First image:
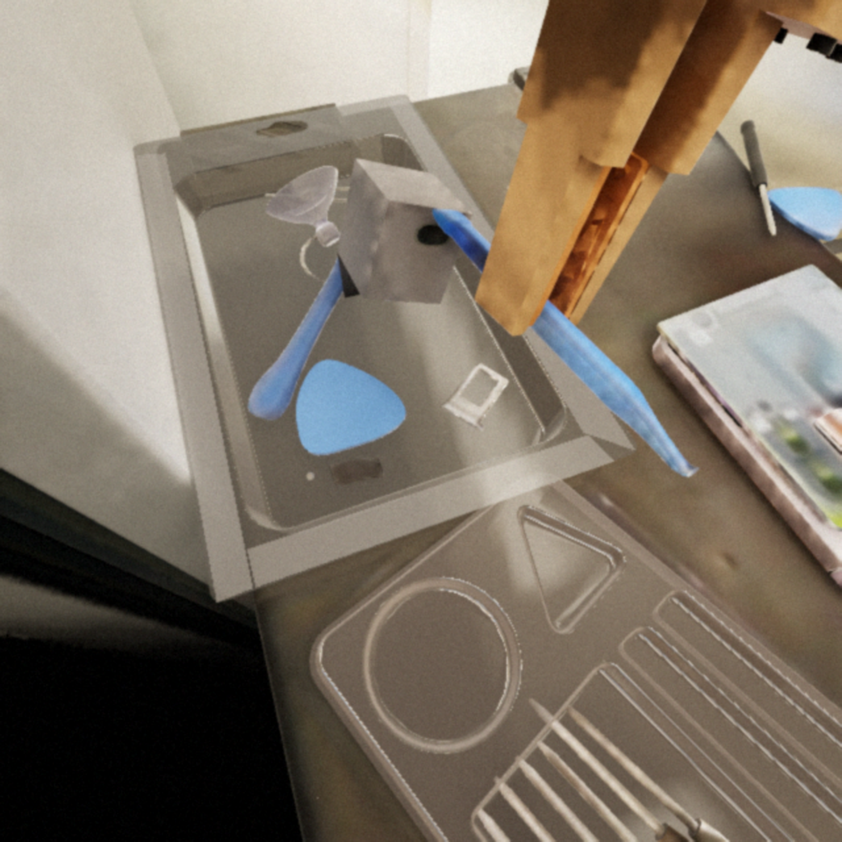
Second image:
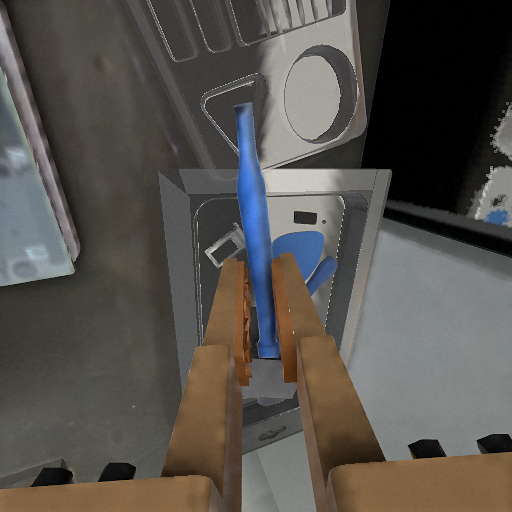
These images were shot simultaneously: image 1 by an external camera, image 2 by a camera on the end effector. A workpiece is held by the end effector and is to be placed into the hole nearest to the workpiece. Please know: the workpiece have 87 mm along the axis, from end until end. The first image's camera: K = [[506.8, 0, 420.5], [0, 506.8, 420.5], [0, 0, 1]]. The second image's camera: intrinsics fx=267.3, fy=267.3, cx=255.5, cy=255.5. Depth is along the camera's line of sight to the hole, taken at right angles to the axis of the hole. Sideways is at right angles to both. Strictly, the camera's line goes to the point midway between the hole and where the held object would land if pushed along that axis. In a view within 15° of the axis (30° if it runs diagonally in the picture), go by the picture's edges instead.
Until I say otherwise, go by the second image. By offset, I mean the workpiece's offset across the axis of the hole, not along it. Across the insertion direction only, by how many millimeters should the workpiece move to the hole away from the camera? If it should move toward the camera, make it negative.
+7.2 mm
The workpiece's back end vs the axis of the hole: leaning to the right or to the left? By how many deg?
left, 13°
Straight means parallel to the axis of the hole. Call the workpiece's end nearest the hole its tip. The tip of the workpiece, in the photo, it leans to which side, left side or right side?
right
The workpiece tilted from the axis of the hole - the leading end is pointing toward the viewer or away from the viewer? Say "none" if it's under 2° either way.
toward
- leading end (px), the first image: (442, 210)
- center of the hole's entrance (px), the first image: (433, 235)
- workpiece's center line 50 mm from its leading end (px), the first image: (566, 337)
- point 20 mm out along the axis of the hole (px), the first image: (464, 272)
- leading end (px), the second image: (269, 357)
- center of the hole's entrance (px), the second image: (266, 344)
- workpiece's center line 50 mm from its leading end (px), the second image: (256, 244)
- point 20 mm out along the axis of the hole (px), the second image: (273, 311)
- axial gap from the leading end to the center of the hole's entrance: 2.1 mm
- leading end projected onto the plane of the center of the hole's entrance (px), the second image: (268, 360)
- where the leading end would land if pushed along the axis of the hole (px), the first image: (439, 207)
